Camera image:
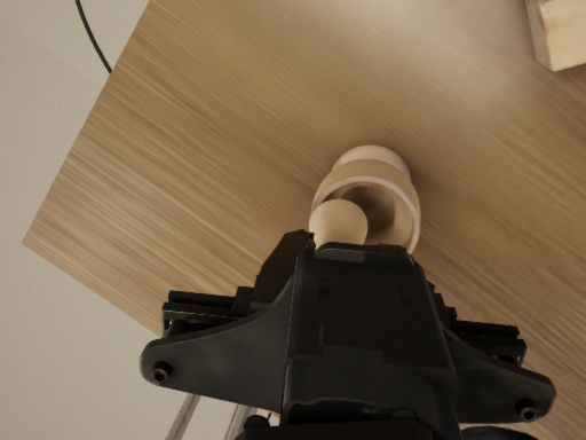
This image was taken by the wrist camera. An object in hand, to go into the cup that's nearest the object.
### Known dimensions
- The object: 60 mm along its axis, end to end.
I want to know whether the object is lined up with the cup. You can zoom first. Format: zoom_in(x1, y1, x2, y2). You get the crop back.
zoom_in(220, 100, 460, 340)
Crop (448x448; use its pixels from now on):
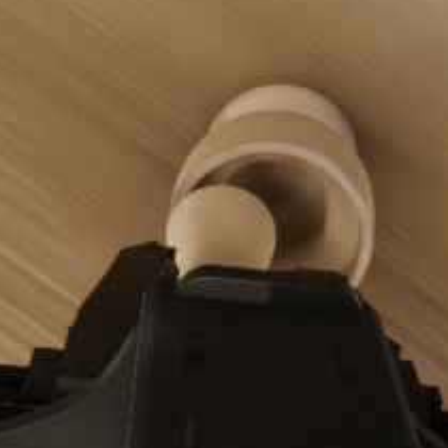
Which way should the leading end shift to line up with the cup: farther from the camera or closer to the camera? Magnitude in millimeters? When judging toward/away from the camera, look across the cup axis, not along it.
0.3 mm farther
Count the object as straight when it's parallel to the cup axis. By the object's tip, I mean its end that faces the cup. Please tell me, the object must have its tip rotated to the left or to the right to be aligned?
To the right.
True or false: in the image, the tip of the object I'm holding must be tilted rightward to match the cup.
True
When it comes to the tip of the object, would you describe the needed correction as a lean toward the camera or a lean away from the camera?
Toward
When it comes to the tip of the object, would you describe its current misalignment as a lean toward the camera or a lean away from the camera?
Away
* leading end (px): [220, 236]
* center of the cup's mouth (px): [267, 239]
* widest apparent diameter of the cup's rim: 185 px
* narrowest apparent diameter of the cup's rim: 167 px
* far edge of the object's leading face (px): [212, 285]
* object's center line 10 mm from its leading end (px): [221, 252]
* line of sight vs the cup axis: 24 degrees
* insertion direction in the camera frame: [0.17, -0.39, 0.90]
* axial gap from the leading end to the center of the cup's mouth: 3.6 mm
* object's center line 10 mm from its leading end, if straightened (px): [216, 254]
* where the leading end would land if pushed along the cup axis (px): [222, 230]
